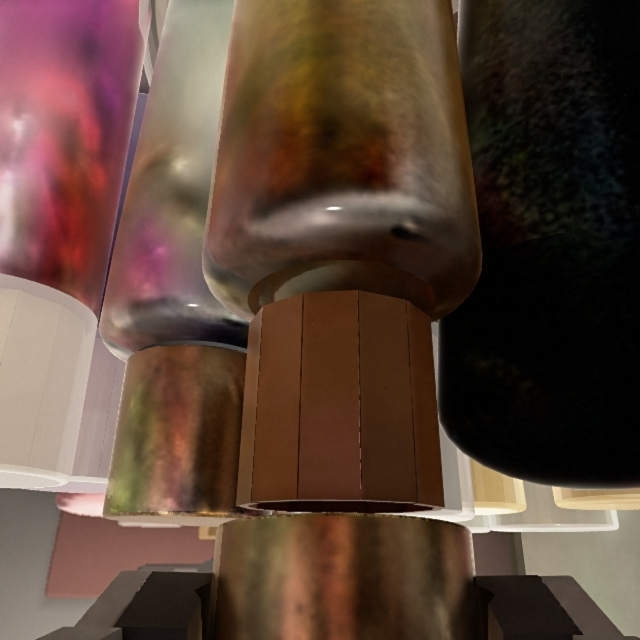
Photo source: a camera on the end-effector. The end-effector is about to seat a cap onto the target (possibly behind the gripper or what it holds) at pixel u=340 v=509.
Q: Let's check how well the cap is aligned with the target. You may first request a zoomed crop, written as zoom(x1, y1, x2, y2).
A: zoom(130, 290, 480, 640)
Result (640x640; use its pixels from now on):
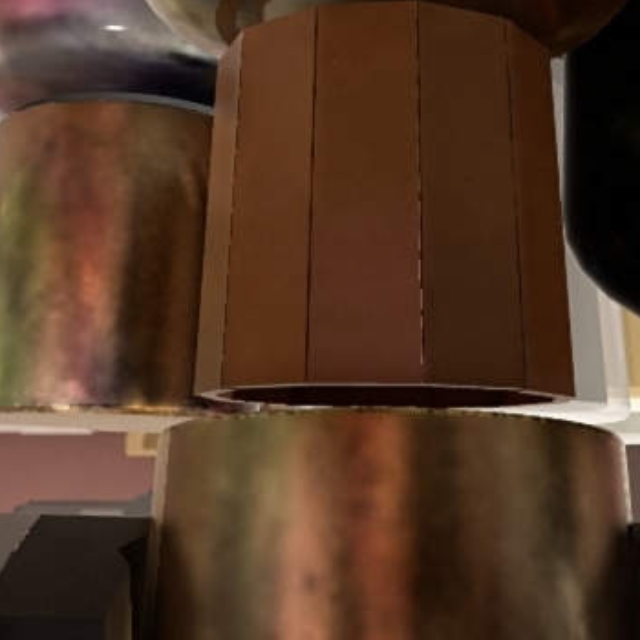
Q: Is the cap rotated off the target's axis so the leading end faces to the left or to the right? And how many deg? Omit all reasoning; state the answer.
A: 0°
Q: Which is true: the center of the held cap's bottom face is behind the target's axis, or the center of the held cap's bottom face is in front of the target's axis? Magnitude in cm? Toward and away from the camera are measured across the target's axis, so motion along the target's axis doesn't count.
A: Can't tell exactly from this view: probably between 1.00 cm in front and 0.20 cm behind. A closer look or another angle would help.
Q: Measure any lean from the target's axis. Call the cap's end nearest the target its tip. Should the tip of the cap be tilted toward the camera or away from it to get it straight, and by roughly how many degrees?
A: Toward the camera, 5°
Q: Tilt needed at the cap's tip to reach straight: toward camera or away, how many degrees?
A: Toward, 5°
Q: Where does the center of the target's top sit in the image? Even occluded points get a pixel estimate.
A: [385, 400]
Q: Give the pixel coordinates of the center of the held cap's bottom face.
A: [389, 441]
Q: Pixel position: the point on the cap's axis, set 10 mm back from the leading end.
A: [389, 570]
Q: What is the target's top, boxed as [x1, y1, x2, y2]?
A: [196, 385, 574, 410]
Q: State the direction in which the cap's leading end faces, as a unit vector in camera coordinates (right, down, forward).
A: [0.02, -0.88, 0.48]
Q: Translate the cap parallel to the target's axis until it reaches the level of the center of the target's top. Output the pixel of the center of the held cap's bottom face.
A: [388, 399]
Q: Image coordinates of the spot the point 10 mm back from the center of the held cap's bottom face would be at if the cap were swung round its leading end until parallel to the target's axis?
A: [390, 570]
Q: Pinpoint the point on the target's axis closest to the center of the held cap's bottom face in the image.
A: [385, 442]
